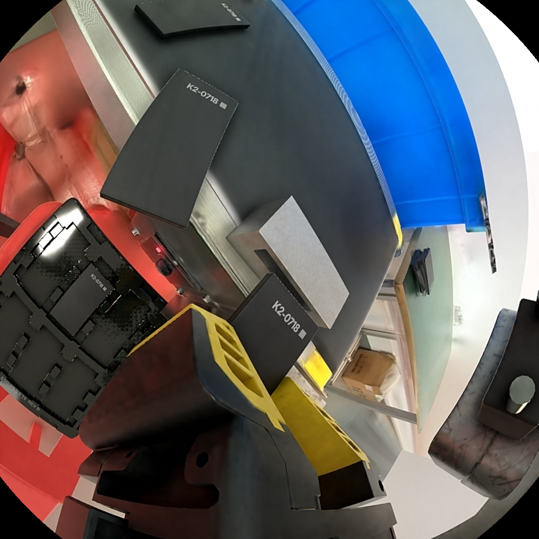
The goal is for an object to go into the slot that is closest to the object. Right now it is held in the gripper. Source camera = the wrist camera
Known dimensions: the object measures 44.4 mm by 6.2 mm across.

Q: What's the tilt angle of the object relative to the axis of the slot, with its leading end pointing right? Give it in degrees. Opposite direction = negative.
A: 2
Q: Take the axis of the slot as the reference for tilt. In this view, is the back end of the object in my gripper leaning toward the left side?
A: Yes
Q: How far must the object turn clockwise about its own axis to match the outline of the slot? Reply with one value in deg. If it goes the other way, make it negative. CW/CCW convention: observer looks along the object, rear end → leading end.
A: 6
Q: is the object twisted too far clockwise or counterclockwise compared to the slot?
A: counterclockwise
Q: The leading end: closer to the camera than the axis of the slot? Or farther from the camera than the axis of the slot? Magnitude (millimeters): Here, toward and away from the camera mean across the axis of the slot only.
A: farther, 0.3 mm
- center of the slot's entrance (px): (284, 283)
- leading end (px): (295, 302)
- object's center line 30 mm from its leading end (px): (261, 347)
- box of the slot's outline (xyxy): [253, 248, 312, 311]
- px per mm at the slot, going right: 1.8
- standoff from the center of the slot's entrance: 5.5 mm
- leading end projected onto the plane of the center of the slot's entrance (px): (300, 294)
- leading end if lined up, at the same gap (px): (279, 290)
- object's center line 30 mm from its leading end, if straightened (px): (263, 348)
